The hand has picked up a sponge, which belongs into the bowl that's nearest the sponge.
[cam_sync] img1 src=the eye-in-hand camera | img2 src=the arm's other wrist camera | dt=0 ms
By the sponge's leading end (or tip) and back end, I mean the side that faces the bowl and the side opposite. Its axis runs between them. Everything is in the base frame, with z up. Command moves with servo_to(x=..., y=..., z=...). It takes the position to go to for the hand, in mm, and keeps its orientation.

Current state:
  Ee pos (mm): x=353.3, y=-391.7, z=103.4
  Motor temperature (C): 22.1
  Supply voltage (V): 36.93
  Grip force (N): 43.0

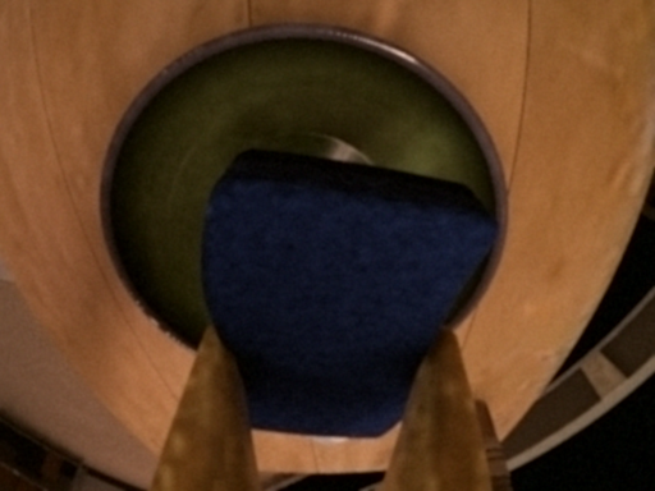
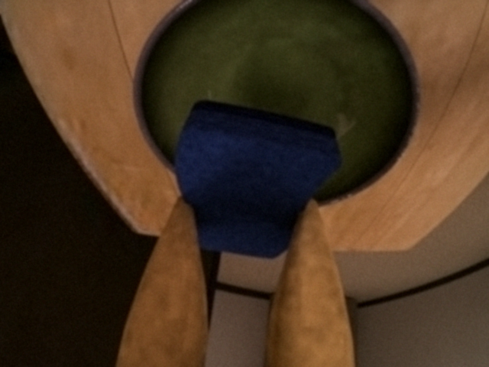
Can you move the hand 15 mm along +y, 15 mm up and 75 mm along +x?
servo_to(x=428.3, y=-376.7, z=118.4)
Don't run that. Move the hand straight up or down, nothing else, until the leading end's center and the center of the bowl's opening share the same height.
servo_to(x=353.3, y=-391.7, z=61.6)
